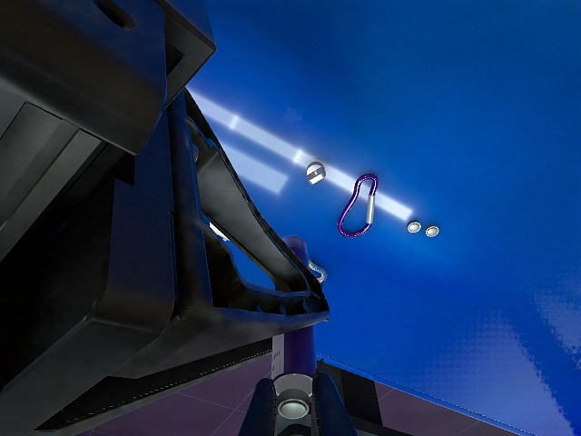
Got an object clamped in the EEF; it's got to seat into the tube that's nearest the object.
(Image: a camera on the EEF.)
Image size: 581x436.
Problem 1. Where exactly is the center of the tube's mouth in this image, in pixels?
(294, 386)
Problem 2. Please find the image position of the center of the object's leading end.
(293, 398)
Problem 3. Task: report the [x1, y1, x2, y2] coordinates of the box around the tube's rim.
[275, 375, 314, 397]
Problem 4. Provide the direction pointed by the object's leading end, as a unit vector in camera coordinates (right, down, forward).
[-0.01, -0.47, 0.88]
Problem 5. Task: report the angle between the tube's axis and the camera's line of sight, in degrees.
59
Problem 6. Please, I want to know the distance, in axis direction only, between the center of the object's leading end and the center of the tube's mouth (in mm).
2
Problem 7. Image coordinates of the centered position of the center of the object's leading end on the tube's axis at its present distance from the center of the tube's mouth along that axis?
(294, 395)
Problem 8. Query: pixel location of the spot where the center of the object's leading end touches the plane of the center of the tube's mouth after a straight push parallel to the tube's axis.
(293, 390)
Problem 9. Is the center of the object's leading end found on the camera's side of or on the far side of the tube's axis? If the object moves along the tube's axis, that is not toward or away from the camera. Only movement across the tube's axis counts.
Far side
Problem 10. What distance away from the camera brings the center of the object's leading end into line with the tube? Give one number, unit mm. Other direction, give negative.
-2
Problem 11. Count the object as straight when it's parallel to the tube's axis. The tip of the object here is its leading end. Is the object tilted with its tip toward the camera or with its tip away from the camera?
It's tilted 6° with its tip away from the camera.
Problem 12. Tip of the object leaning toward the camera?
No
